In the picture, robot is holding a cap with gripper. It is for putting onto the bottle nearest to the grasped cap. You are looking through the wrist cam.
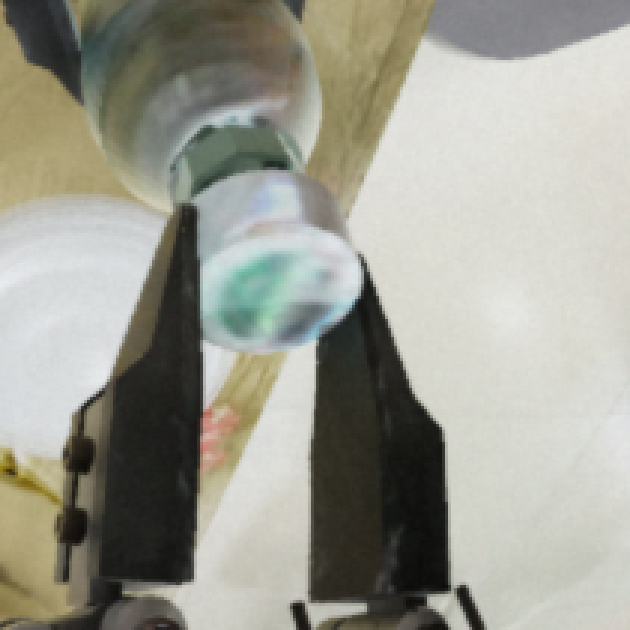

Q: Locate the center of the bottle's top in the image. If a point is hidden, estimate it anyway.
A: [249, 209]

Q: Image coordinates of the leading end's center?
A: [259, 236]

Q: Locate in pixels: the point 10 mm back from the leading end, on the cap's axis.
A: [268, 278]

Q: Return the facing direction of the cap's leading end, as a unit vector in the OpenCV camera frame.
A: [-0.11, -0.59, 0.80]

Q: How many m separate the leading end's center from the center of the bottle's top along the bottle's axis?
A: 0.0131 m

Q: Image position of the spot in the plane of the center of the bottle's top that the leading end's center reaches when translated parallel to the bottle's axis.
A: [243, 196]

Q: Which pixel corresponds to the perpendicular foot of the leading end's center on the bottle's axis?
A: [265, 249]

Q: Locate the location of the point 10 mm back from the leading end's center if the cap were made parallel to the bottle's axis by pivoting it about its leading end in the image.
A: [272, 270]

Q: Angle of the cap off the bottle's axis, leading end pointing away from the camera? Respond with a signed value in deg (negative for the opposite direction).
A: -9

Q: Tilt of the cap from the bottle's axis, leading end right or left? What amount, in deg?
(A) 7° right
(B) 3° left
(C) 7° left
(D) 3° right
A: A

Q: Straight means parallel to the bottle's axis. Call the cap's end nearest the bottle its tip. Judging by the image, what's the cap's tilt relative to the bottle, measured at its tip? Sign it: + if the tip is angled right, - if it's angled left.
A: 7°

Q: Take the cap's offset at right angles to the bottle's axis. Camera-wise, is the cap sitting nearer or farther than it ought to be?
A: nearer

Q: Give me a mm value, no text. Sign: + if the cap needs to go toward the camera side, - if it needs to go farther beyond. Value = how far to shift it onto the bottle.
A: -3.1
